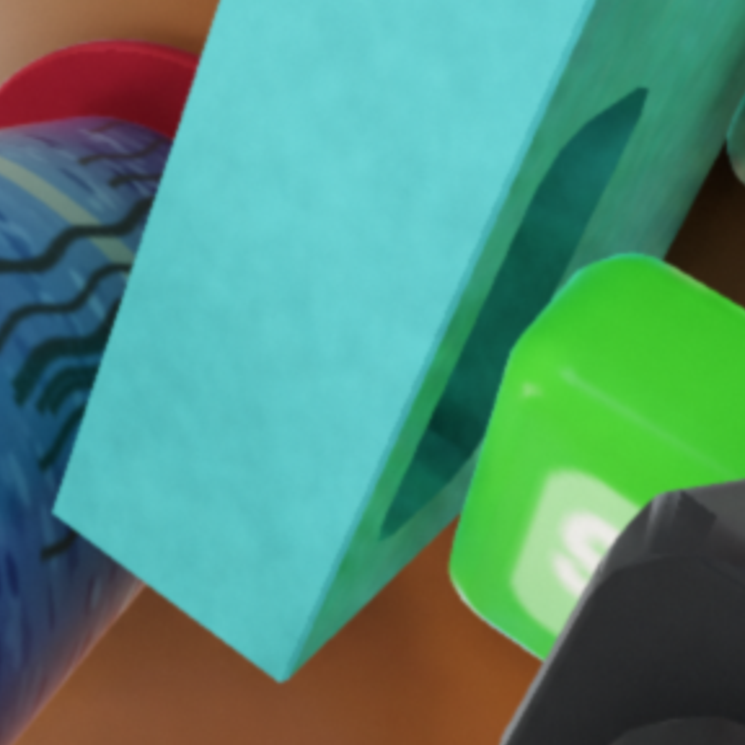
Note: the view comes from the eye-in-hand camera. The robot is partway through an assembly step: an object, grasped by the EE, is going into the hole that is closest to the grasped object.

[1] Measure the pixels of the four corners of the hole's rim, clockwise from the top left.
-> (558, 141), (662, 70), (473, 460), (364, 561)
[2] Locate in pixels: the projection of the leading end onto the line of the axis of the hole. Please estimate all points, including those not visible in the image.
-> (552, 348)
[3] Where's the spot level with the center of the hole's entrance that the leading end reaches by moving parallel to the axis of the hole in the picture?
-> (467, 387)
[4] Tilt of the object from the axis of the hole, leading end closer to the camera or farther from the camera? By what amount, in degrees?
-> 0°
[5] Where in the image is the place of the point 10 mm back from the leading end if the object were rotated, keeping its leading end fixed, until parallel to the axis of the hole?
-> (591, 469)
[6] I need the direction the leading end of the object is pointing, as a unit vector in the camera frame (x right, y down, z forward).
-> [-0.80, -0.51, 0.30]
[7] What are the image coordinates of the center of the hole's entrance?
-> (510, 321)
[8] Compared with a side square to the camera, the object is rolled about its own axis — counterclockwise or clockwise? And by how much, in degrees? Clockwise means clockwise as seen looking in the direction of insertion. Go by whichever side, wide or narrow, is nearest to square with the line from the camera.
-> Clockwise, 34°
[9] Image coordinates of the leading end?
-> (509, 414)
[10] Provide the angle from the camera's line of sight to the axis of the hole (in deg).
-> 78°
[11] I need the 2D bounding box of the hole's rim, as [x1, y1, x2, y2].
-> [364, 70, 662, 561]
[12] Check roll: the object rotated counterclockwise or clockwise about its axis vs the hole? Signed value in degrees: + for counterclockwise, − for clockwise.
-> 21
